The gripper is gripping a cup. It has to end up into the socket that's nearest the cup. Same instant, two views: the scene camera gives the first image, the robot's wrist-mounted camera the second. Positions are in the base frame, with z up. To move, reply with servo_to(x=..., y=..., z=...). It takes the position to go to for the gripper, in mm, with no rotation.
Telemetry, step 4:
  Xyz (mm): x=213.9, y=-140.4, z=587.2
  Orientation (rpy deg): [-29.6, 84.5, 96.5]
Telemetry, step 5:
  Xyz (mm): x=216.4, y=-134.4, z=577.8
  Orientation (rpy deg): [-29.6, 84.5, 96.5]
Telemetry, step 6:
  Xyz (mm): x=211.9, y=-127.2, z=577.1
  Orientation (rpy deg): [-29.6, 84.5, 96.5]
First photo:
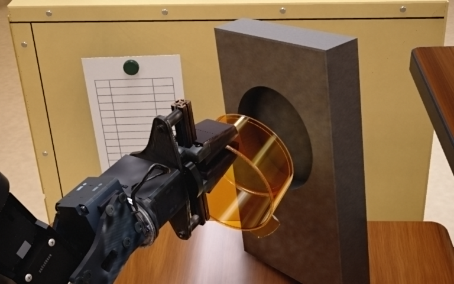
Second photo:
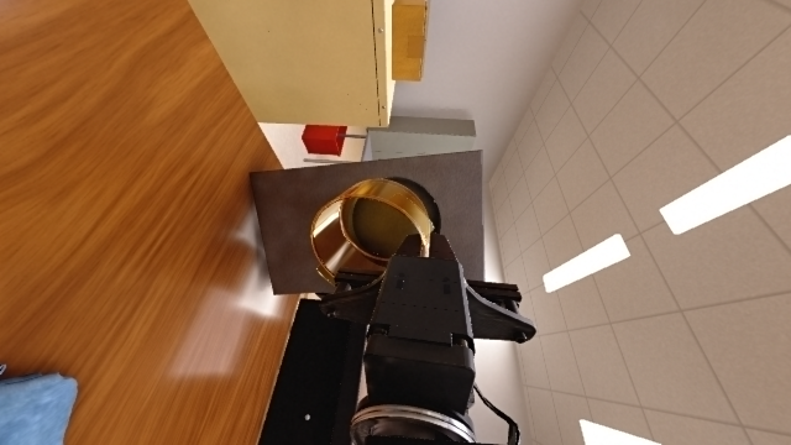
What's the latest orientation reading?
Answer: [-29.6, 84.5, 96.5]
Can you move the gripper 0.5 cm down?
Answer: servo_to(x=211.9, y=-127.2, z=572.1)
